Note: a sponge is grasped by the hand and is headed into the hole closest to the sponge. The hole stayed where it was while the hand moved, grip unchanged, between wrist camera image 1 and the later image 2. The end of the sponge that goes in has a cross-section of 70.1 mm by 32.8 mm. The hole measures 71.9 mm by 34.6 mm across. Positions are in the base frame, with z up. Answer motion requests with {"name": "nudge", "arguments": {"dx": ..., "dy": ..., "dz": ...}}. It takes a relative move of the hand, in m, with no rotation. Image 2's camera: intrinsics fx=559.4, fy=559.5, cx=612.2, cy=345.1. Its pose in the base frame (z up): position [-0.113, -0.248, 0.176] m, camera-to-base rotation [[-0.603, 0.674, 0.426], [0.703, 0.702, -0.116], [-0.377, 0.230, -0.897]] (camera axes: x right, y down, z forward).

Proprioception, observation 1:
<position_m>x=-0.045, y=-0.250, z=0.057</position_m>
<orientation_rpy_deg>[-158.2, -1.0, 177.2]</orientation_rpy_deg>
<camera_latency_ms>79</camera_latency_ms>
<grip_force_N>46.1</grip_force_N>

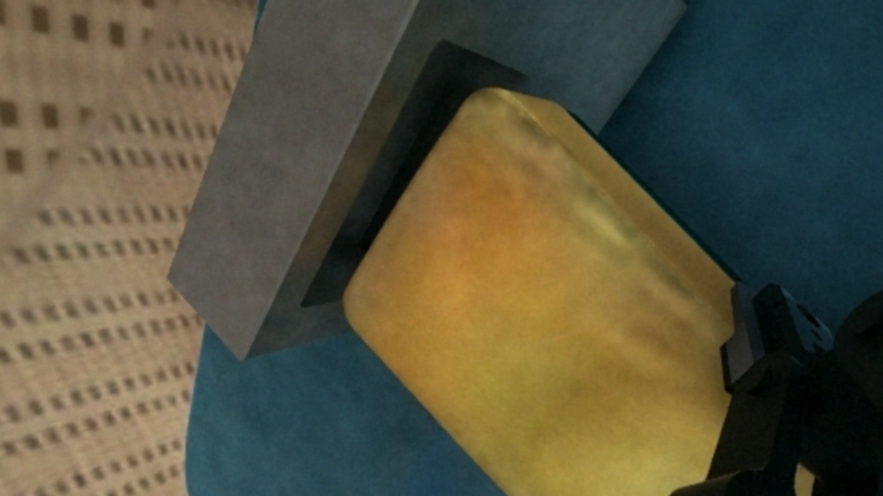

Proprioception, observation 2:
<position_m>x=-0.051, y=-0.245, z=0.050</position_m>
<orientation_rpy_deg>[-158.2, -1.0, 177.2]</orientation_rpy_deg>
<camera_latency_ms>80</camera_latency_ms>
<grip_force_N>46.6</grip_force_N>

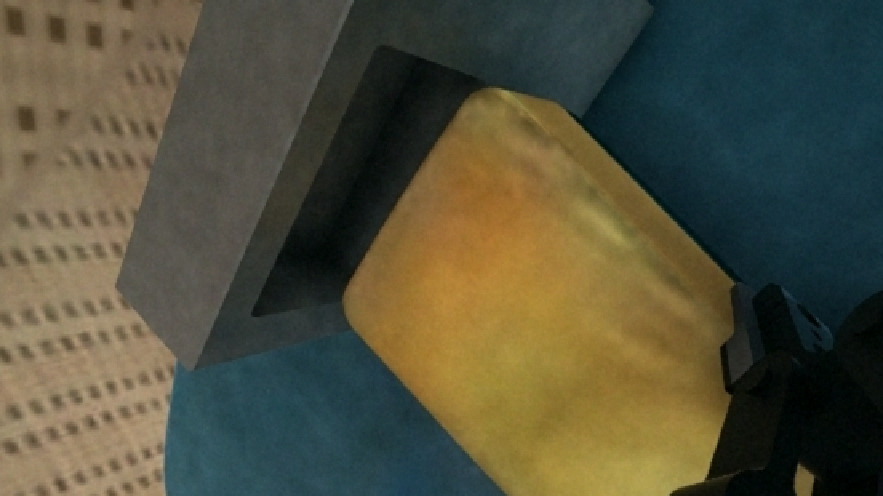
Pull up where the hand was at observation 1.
x=-0.045, y=-0.250, z=0.057
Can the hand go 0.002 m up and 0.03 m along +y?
{"name": "nudge", "arguments": {"dx": 0.000, "dy": 0.030, "dz": 0.002}}
